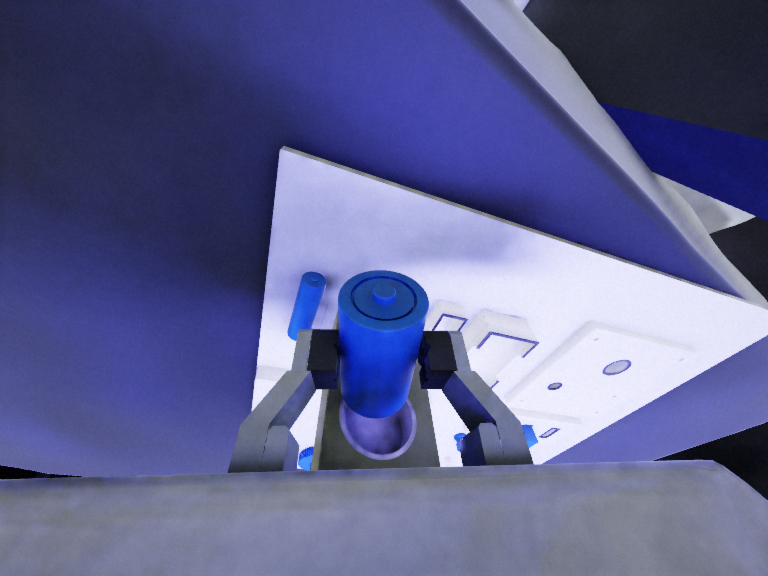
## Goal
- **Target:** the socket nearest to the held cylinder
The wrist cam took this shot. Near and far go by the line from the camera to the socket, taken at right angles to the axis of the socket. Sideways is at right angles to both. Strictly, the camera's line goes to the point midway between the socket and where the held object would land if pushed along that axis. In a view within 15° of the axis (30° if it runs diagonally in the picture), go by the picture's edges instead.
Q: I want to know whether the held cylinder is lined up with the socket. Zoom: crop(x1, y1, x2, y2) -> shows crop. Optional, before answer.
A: crop(270, 290, 540, 560)
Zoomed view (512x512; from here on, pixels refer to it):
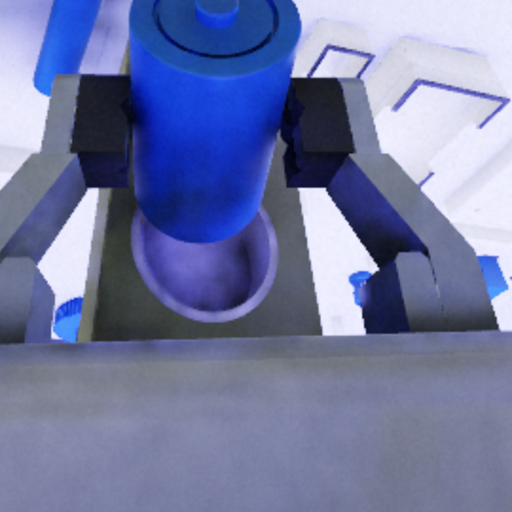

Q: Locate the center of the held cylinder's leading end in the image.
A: (199, 181)

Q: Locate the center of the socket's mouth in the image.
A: (206, 237)

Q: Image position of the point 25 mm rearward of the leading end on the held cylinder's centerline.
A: (205, 120)

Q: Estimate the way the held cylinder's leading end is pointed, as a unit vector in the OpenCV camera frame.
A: [-0.08, 0.77, 0.63]

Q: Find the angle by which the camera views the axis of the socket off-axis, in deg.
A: 31

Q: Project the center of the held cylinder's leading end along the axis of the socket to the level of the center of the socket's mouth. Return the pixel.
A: (187, 204)

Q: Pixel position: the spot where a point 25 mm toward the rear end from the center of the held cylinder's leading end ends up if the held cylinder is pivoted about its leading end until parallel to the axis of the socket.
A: (229, 123)

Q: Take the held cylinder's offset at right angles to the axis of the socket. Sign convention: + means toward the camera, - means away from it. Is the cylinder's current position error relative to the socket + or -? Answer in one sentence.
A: The error is -.

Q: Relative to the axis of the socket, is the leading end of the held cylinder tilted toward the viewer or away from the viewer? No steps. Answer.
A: Away

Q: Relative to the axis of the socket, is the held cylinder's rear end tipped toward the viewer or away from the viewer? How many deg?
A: 6° toward

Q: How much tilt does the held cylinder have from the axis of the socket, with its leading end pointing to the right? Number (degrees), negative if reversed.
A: 11
